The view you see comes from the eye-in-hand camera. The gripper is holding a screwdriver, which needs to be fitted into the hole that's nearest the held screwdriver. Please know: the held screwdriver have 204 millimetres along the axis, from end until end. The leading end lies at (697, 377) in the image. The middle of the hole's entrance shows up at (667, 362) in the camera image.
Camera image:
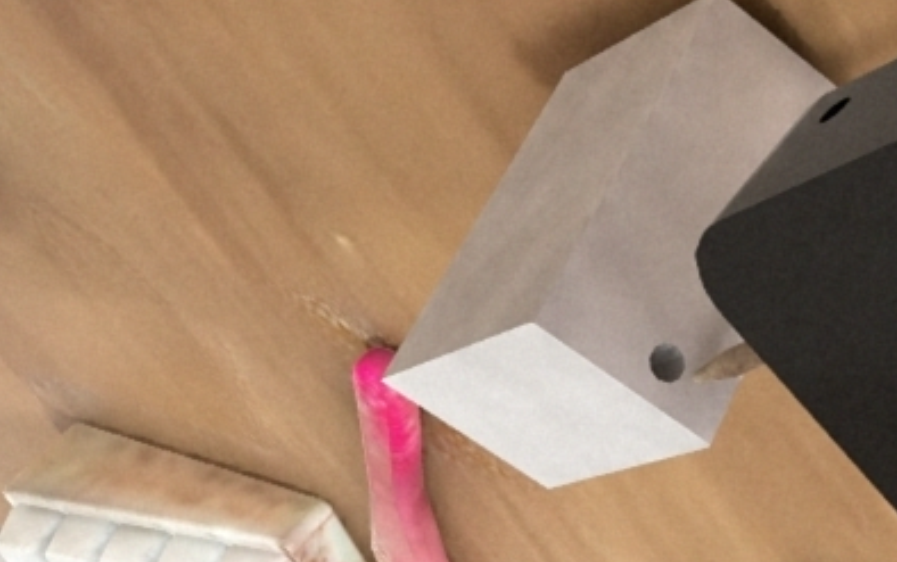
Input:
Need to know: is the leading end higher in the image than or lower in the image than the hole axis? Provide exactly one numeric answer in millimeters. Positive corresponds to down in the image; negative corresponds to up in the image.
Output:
+3.1

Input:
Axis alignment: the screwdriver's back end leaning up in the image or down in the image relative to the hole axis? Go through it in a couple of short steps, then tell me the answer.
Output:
Leading end at (697, 377)
10 mm back along its center line: (744, 358)
If it were straight, that would be at (737, 365)
The difference has a component of 5.0 px up in the image
At about 7.55 px/mm, that's 5.0 / 7.55 = 0.7 mm
Its back end leans asin(0.7 / 10) = 4° that way, so its leading end points down in the image
Answer: Up

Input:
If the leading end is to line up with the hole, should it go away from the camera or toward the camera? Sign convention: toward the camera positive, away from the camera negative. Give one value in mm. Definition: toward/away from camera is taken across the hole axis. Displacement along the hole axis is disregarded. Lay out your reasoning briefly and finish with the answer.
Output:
Leading end at (697, 377), hole at (667, 362)
Gap along the axis ≈ 0.2 mm
Pushed straight in, it lands at (696, 377)
Its miss has a component of 24.3 px away from the camera
Scale that way ≈ 6.34 px/mm
Offset = 24.3 / 6.34 = 3.8 mm
Answer: +3.8
